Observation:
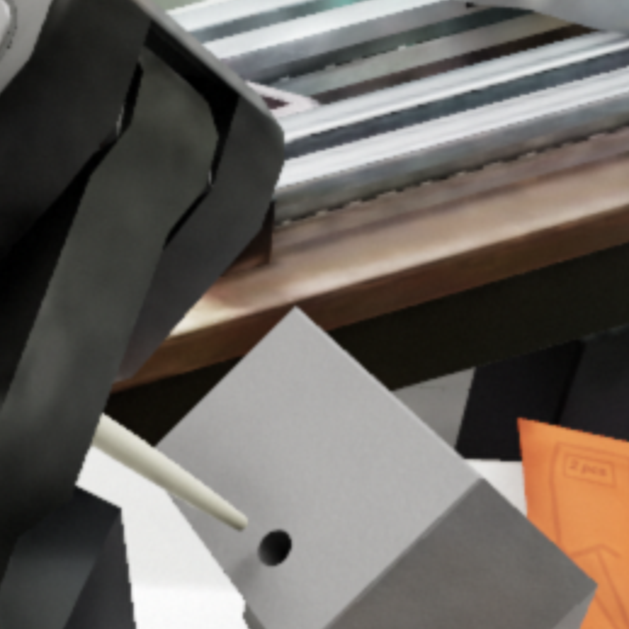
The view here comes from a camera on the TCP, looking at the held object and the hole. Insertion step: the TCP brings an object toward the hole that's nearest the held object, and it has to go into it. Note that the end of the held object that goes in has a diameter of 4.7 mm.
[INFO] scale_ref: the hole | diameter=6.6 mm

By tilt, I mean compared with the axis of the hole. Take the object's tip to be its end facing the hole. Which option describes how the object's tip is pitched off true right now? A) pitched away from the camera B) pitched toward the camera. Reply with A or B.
A
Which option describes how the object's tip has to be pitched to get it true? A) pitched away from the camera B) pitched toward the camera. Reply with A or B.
B
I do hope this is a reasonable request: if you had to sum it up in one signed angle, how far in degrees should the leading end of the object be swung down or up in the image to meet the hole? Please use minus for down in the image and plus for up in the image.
-3°
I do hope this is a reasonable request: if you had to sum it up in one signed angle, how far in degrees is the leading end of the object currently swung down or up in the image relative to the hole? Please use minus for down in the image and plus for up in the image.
+3°
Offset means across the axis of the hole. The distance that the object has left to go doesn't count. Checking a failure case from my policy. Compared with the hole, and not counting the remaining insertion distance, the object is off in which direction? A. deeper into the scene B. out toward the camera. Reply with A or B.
A
